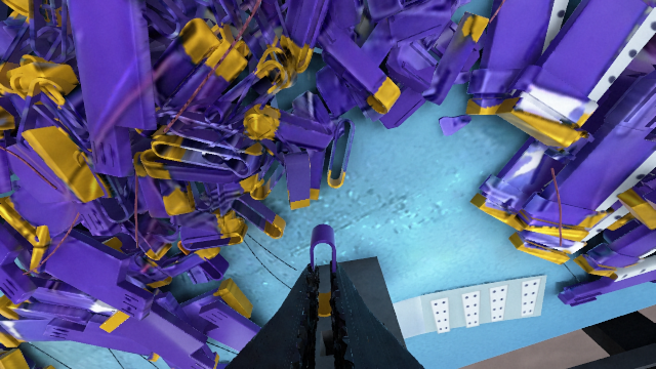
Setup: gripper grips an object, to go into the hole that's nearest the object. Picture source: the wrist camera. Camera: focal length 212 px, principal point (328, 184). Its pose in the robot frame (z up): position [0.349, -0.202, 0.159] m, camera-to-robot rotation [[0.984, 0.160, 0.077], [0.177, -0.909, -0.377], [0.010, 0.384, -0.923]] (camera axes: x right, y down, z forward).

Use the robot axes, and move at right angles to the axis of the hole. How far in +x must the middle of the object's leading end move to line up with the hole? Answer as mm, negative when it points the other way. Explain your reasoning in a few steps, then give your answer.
Move right ≈ -2.1 mm, along [0.90, 0.35, -0.27]
Move away from the camera ≈ 3.7 mm, along [-0.25, -0.10, -0.96]
x: -2.1 × 0.9 + 3.7 × -0.25 = -2.8 mm
Answer: -2.8
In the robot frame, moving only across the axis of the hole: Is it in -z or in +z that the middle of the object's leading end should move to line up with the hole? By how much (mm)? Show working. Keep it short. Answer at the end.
Move right ≈ -2.1 mm, along [0.90, 0.35, -0.27]
Move away from the camera ≈ 3.7 mm, along [-0.25, -0.10, -0.96]
z: -2.1 × -0.27 + 3.7 × -0.96 = -3.0 mm
Answer: 3.0 mm -z
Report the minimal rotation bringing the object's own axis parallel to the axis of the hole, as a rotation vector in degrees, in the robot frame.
[1, 0, 11]
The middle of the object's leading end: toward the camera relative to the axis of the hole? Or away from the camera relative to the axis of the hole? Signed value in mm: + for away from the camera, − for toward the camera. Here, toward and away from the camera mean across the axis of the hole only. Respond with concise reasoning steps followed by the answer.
Leading end at (324, 305), hole at (330, 341)
Gap along the axis ≈ 31.0 mm
Pushed straight in, it lands at (336, 347)
Its miss has a component of 7.5 px toward the camera
Scale that way ≈ 2.03 px/mm
Offset = 7.5 / 2.03 = 3.7 mm
Answer: -3.7
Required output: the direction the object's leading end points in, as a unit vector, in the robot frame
[0.18, -0.98, 0.01]
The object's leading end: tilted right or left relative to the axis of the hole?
left
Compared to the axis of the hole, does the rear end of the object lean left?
no
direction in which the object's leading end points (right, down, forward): [0.01, 0.93, 0.37]
